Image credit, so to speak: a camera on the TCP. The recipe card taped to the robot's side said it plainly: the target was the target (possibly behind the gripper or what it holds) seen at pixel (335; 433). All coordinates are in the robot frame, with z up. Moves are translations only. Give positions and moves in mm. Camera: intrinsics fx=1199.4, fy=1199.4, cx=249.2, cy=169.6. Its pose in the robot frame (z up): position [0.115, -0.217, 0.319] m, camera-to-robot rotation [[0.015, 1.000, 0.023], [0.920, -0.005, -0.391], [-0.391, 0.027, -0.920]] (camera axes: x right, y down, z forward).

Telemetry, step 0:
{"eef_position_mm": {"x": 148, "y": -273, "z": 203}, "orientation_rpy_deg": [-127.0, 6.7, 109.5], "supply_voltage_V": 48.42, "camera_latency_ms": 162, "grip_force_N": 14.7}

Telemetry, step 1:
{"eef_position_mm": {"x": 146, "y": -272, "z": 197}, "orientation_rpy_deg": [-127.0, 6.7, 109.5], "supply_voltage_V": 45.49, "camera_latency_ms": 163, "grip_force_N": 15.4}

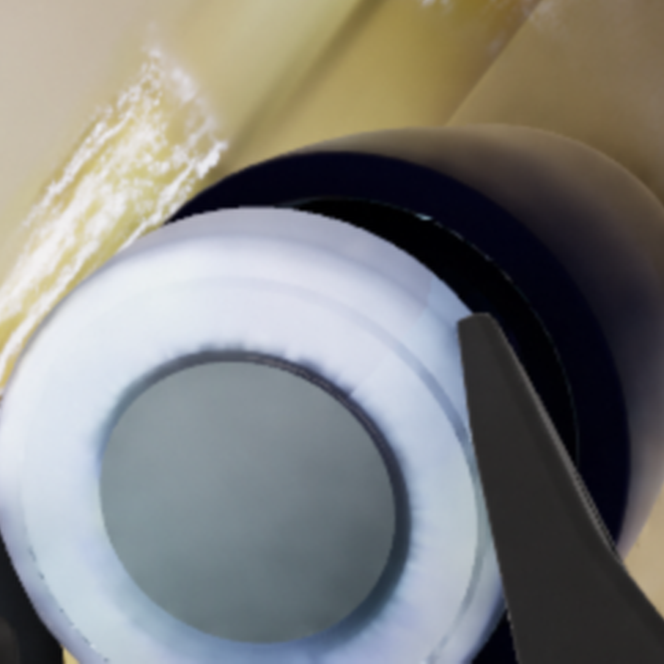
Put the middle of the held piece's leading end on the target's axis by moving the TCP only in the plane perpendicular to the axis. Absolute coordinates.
{"x": 147, "y": -269, "z": 197}
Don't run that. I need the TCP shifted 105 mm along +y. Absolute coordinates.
{"x": 146, "y": -167, "z": 197}
